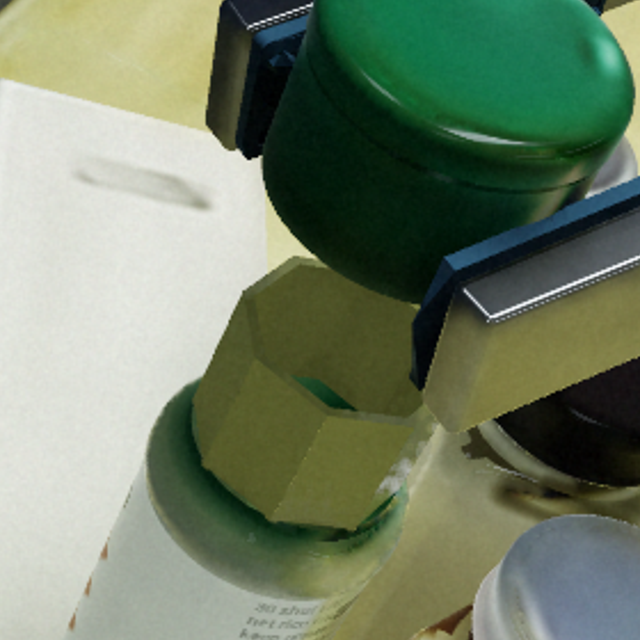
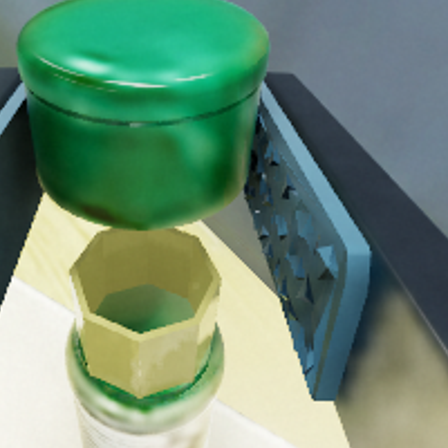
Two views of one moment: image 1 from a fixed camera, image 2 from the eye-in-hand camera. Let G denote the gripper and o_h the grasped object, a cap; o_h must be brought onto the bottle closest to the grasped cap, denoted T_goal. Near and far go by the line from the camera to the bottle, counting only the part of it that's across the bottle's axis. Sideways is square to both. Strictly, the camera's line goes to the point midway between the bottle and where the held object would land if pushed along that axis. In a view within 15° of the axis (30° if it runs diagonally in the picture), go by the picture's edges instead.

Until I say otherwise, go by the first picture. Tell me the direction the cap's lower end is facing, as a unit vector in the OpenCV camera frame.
[-0.25, 0.62, 0.74]
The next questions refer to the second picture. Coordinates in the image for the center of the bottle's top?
(144, 273)
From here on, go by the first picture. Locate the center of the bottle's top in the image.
(352, 338)
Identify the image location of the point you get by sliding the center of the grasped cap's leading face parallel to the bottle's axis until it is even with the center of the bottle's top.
(330, 346)
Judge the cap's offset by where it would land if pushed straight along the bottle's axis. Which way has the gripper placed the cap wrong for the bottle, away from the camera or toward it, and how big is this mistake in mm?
Toward the camera, 3.2 mm.
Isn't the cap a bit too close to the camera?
Yes
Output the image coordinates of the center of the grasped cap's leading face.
(407, 198)
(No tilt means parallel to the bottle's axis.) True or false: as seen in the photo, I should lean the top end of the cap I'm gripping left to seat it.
False
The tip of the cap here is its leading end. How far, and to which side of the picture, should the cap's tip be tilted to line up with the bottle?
2° to the left
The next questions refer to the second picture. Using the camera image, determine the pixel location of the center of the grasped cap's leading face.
(142, 161)
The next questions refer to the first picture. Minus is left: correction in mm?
2.0 mm
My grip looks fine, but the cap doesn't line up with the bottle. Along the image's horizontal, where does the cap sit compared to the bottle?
To the left of it.
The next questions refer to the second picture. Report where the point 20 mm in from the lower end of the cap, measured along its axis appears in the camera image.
(142, 46)
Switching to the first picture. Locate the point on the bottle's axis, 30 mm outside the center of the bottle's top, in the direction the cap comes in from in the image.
(451, 155)
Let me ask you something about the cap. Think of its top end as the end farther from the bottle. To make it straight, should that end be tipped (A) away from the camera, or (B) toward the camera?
A
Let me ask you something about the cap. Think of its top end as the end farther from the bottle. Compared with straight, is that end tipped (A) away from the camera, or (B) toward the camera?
B
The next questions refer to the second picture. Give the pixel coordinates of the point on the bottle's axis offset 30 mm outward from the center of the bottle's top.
(143, 148)
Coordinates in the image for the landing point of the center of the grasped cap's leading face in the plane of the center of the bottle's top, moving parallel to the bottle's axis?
(143, 258)
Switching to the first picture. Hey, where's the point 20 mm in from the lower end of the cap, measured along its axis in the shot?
(471, 59)
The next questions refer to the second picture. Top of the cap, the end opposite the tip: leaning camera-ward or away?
Away
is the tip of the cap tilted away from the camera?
no
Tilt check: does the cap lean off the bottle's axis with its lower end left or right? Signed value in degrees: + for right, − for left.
0
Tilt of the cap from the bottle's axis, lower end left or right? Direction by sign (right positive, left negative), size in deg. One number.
0
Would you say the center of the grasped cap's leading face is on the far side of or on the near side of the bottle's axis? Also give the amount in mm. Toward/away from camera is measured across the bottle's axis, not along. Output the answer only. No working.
far side, 3.8 mm
